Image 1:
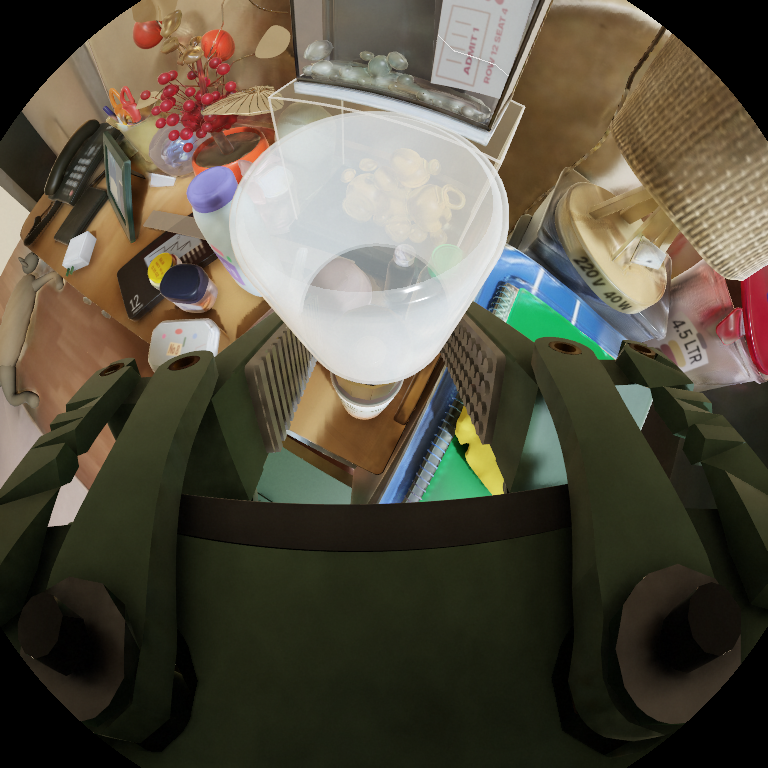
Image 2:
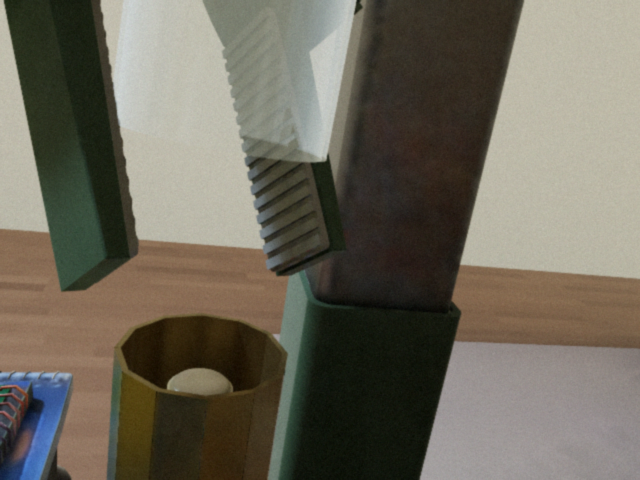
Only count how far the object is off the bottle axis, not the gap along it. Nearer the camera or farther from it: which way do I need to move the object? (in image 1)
Farther from it.

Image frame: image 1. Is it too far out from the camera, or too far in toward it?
Too far in toward the camera, 3 mm.

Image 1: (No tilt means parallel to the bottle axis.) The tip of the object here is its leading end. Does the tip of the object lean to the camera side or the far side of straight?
It leans to the far side, by 2°.

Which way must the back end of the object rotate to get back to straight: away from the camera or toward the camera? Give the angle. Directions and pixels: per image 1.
Away from the camera, 2°

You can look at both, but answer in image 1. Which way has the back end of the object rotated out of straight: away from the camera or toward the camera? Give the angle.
Toward the camera, 2°

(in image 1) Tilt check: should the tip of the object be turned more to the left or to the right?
left

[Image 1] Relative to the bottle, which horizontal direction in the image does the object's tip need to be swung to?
Left

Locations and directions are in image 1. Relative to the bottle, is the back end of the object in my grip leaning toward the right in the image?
No
